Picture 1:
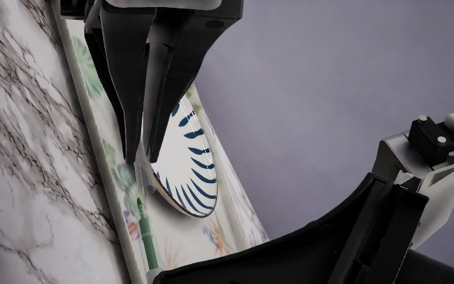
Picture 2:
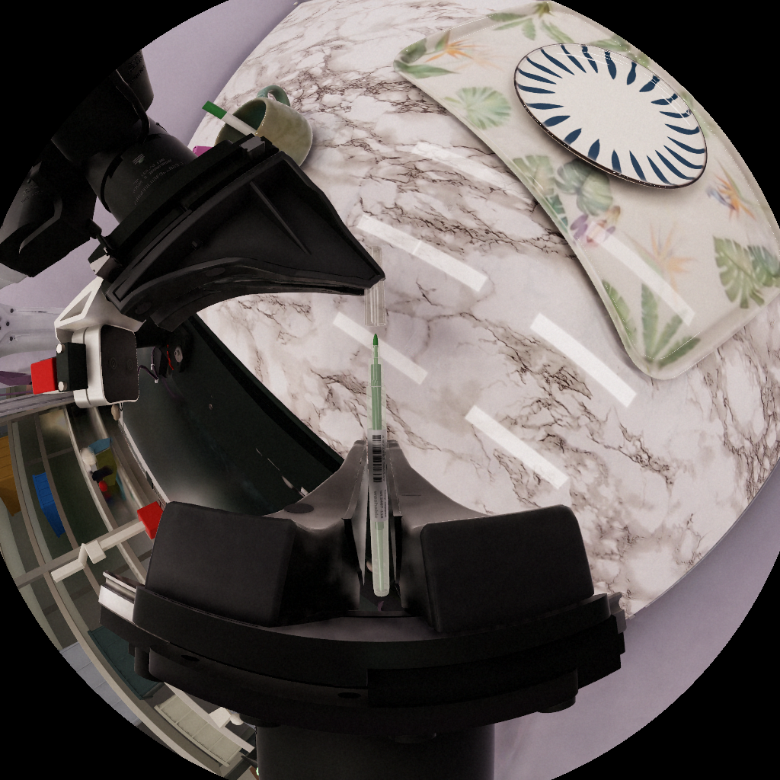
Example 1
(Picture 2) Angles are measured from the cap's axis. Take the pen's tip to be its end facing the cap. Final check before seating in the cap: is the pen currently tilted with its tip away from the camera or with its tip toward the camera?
It is tilted with its tip 3° away from the camera.
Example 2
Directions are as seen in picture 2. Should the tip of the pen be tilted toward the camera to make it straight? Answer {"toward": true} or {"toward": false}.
{"toward": true}
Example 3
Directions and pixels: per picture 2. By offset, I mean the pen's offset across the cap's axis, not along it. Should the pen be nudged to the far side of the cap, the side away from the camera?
No
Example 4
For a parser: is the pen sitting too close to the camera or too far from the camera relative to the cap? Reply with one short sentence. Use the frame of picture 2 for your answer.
It is too far from the camera.
